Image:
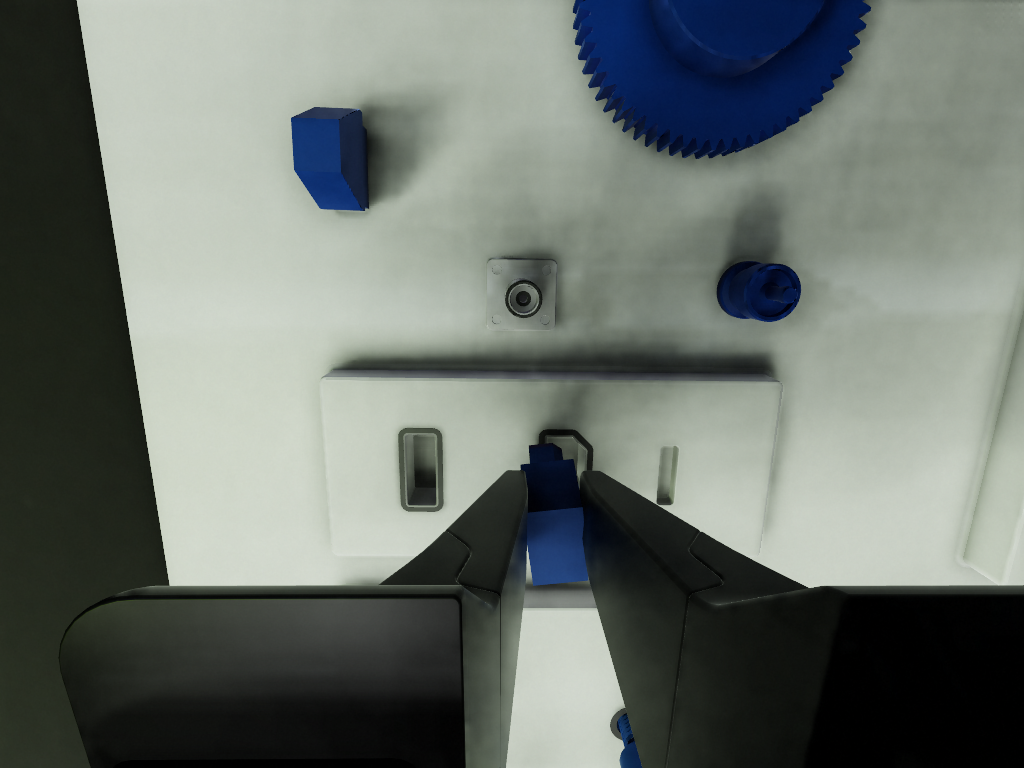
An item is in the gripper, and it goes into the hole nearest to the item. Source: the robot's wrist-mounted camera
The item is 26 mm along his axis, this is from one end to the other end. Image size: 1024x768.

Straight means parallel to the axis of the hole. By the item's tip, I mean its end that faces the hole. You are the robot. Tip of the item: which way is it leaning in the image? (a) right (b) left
a

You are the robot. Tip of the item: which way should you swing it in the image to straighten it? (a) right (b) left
b

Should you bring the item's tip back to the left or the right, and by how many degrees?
The left, 4.1°

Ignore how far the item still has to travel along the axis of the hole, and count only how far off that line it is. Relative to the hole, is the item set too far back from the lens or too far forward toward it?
Too far forward toward the lens, 2.2 mm.

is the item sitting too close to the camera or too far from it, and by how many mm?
too close to the camera, 2.2 mm

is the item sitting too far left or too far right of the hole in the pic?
too far left

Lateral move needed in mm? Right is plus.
4.0 mm

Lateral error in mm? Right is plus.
-4.0 mm

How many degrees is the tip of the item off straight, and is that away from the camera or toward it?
14.3°, toward the camera

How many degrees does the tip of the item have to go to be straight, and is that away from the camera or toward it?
14.3°, away from the camera
